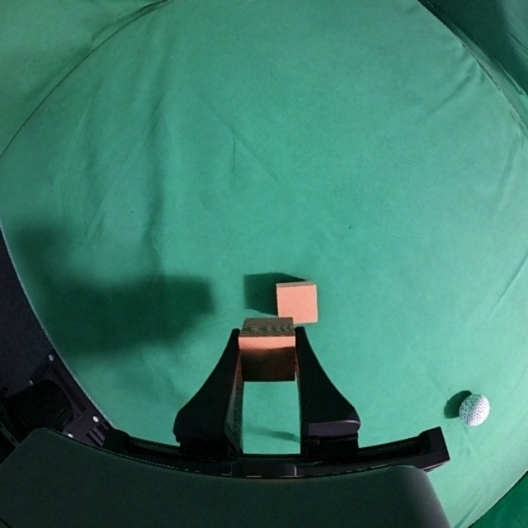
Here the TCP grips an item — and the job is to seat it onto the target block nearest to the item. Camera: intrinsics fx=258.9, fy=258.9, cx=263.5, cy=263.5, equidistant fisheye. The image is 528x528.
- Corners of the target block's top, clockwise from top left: (276, 287), (316, 284), (317, 322), (278, 325)
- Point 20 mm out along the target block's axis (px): (299, 310)
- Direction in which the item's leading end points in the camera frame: [0.06, -0.16, 0.99]

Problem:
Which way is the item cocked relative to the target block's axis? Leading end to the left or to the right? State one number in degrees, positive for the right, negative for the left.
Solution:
1

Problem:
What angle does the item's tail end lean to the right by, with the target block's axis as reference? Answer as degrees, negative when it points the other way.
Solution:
-1
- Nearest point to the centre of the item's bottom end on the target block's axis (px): (301, 315)
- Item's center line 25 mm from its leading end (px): (267, 356)
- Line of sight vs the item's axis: 26°
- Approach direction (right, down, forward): [0.04, -0.03, 1.00]
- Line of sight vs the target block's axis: 12°
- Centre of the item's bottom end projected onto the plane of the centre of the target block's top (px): (270, 324)

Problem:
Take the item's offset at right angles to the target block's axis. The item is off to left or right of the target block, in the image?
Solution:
Left
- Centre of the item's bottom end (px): (269, 338)

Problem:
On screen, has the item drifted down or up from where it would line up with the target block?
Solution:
Down

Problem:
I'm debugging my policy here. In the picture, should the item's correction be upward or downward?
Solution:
Upward

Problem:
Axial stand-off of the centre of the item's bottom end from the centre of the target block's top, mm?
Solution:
Can't tell exactly from nearly end-on: probably 28 to 49 mm. A look from the side would help.

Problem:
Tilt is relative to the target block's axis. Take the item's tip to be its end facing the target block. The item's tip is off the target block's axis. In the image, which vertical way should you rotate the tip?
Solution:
Down

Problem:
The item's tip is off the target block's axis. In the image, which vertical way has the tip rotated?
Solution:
Up
